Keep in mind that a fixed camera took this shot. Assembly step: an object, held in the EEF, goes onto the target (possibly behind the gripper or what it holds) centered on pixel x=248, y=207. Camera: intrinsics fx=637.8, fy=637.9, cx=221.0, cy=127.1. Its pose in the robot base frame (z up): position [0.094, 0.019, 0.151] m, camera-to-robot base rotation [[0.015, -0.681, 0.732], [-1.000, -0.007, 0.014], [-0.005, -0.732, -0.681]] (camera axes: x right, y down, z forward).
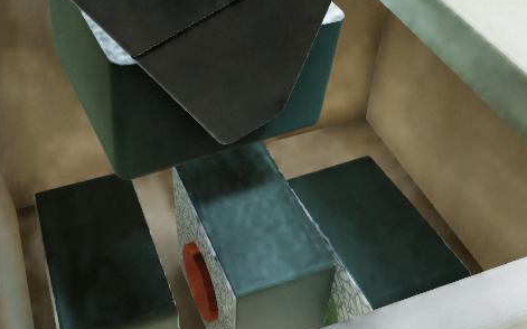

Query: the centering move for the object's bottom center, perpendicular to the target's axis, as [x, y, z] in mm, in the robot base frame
[-5.7, -12.7, 0.0]
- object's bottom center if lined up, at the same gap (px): (252, 111)
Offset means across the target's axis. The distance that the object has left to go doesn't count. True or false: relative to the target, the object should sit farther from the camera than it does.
False
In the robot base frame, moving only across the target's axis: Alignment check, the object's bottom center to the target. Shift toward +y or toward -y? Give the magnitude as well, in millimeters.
12.7 mm -y
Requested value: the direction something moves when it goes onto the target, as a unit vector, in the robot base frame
[0.00, 0.00, -1.00]
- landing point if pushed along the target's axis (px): (187, 186)
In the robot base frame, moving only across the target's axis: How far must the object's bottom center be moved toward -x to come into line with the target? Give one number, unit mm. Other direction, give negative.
5.7
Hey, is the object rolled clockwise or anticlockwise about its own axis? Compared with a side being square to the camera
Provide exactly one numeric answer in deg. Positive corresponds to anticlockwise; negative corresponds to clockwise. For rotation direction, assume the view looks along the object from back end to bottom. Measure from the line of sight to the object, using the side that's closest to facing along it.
25
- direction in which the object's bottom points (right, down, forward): [-0.08, 0.74, 0.67]
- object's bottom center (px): (181, 89)
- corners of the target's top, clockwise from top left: (170, 160), (261, 135), (340, 262), (232, 299)
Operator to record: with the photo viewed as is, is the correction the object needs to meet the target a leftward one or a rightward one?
Rightward
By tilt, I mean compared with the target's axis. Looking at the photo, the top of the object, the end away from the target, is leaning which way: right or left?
right
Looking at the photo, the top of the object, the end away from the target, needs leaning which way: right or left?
left
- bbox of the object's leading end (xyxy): [53, 19, 320, 188]
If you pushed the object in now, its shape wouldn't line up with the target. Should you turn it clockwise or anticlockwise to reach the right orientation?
Turn it clockwise.
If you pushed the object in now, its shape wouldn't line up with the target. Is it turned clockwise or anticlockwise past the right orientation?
It's turned anticlockwise past it.
